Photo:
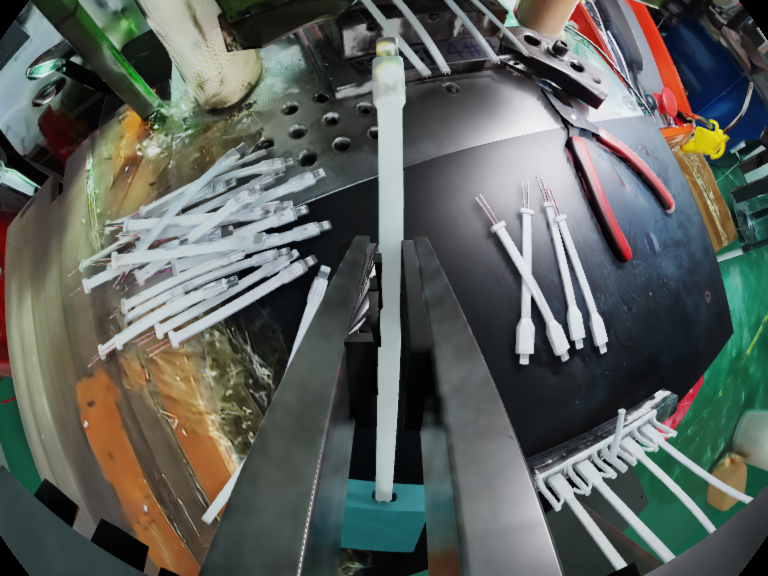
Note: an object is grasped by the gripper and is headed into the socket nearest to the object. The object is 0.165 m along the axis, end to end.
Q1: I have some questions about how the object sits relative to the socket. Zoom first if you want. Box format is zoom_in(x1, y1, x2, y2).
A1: zoom_in(330, 450, 430, 550)
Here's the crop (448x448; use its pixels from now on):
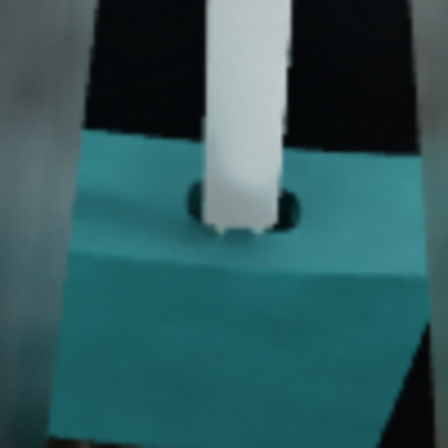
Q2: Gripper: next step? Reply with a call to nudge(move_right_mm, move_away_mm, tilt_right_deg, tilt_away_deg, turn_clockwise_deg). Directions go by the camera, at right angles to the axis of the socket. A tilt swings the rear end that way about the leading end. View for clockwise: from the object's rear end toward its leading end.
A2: nudge(-0.1, 3.9, 7, 0, 0)
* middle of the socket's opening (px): (243, 205)
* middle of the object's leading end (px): (239, 231)
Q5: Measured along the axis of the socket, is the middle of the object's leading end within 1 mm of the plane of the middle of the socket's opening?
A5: yes
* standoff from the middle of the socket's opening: 0.7 mm
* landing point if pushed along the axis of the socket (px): (238, 236)
